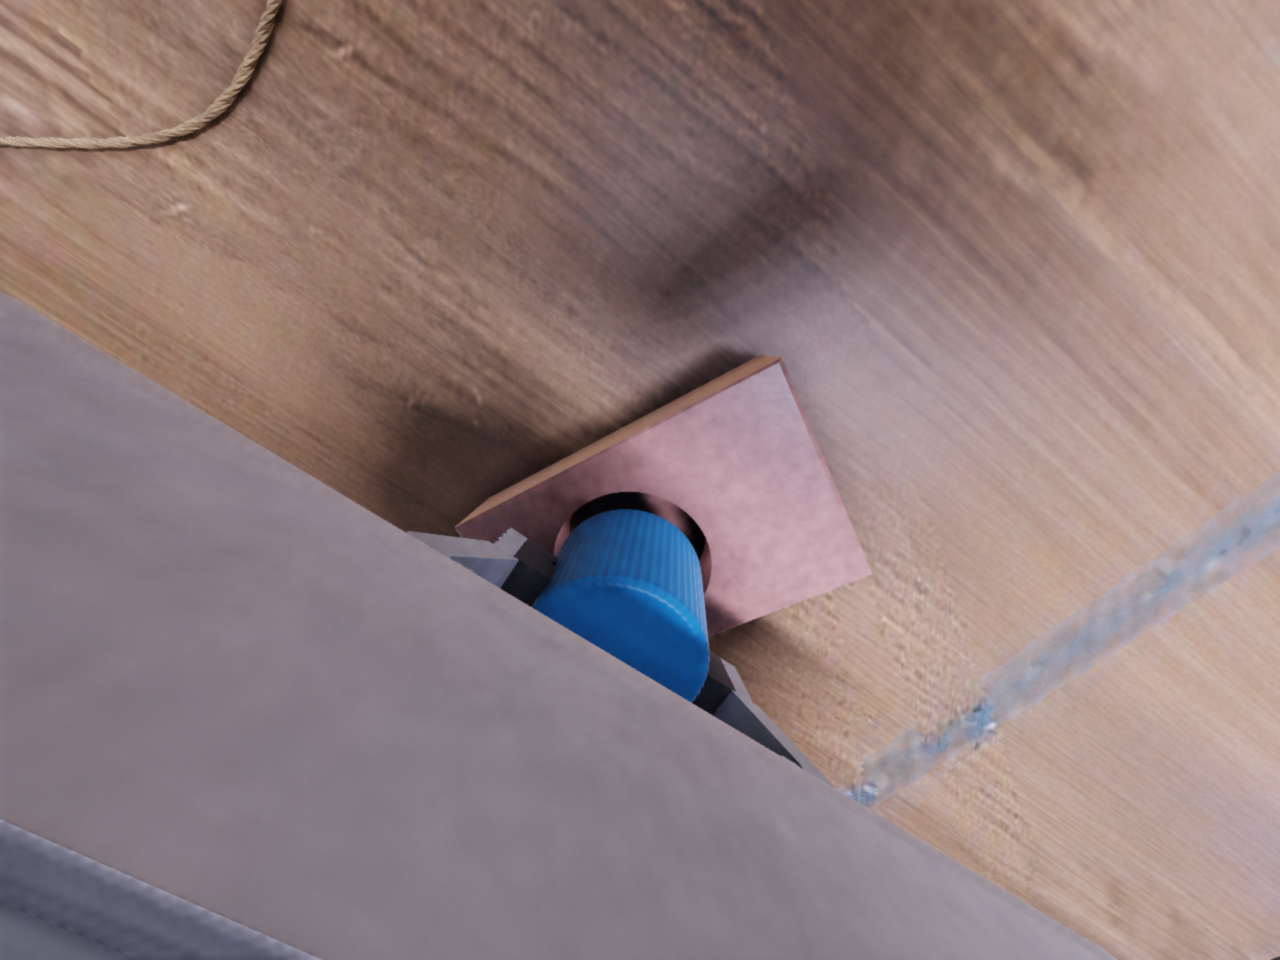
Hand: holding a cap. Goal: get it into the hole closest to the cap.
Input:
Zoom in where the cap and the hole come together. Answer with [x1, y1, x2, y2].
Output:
[430, 400, 760, 730]
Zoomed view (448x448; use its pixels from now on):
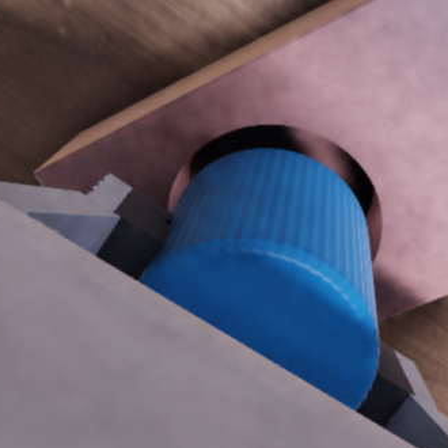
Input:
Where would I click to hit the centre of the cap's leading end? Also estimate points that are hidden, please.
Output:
(269, 238)
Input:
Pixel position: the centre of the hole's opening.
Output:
(273, 225)
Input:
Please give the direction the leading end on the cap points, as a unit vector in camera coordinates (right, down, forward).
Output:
[0.07, -0.33, 0.94]
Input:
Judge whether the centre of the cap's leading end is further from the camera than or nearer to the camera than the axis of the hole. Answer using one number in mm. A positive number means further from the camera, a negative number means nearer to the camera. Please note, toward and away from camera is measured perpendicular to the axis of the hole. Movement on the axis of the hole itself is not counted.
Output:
1.9
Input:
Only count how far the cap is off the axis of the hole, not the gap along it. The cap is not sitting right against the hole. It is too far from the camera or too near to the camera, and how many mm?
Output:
Too far from the camera, by 1.9 mm.
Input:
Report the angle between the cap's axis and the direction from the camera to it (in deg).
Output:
33.0°
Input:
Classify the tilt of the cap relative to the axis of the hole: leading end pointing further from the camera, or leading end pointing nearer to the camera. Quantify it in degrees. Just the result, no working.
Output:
Nearer, 0.4°
